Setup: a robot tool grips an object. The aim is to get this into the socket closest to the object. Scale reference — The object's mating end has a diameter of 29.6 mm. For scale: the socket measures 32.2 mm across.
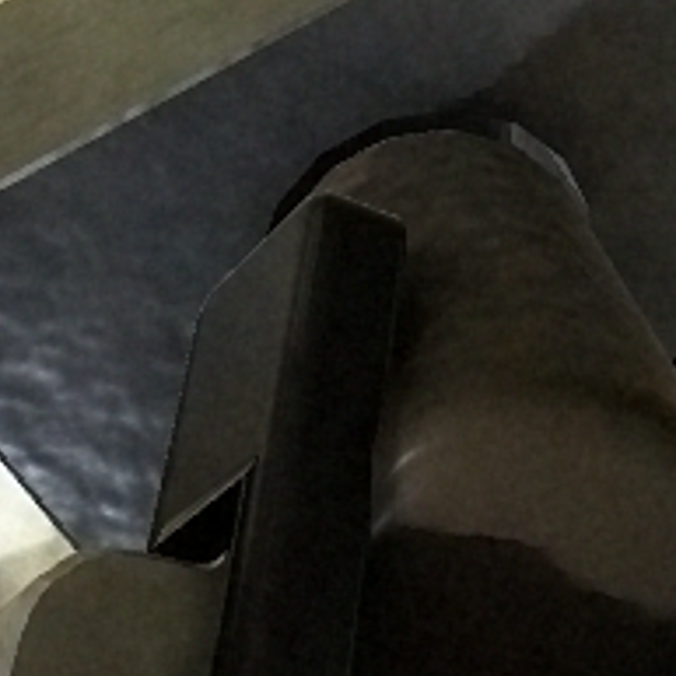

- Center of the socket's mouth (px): x=429, y=267
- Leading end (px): x=426, y=261
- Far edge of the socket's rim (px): x=487, y=394
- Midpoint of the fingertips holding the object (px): x=497, y=329
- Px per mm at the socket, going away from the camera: 8.9
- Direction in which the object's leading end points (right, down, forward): [-0.24, -0.34, 0.91]
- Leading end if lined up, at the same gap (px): x=434, y=277
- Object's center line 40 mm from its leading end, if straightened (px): x=553, y=541
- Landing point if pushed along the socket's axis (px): x=422, y=252
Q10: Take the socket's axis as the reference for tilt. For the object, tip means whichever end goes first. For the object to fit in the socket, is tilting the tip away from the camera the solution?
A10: No
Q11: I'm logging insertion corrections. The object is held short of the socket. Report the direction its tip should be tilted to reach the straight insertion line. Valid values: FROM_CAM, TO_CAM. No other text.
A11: TO_CAM
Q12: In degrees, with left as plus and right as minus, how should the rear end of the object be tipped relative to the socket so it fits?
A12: -2°
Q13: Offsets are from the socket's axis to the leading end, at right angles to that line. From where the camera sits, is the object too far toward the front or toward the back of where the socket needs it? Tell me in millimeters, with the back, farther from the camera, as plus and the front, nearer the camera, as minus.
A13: -2 mm
